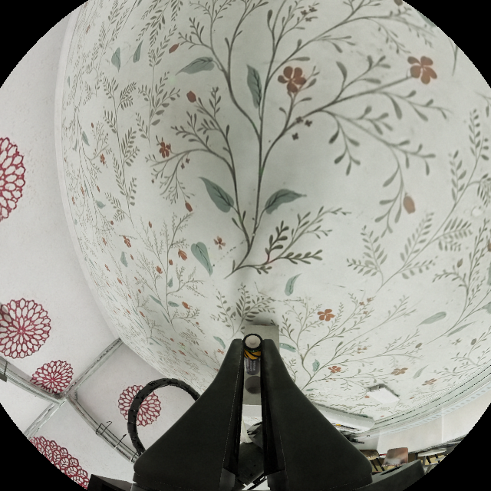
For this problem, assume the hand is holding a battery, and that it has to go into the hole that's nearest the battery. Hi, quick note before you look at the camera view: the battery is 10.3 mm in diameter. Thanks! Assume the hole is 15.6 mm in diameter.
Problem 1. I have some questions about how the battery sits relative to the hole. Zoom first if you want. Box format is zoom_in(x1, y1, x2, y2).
zoom_in(210, 320, 310, 420)
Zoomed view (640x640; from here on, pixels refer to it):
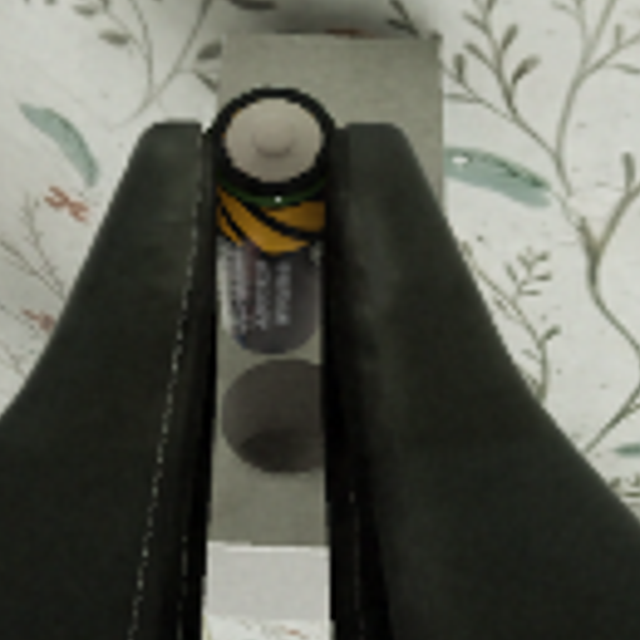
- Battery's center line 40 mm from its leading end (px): [273, 156]

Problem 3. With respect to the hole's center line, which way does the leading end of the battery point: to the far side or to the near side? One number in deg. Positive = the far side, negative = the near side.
6

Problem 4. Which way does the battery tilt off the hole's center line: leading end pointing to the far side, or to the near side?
Far side
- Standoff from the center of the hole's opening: 21.8 mm

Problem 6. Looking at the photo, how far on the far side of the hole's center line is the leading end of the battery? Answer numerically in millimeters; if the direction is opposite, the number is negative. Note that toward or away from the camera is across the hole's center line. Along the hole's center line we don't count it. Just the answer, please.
3.8

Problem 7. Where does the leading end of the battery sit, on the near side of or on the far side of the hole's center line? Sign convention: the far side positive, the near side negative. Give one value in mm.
3.8
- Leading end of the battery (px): [271, 313]
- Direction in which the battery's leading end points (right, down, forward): [0.03, 0.81, 0.59]

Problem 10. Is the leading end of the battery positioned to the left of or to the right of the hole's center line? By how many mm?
Left, 2.3 mm

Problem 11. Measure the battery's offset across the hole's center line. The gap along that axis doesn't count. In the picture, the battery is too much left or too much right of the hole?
Too much left
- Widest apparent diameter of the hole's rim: 135 px
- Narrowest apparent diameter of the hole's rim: 116 px
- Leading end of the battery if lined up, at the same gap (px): [292, 345]
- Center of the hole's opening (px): [287, 415]
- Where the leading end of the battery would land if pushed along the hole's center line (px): [269, 386]
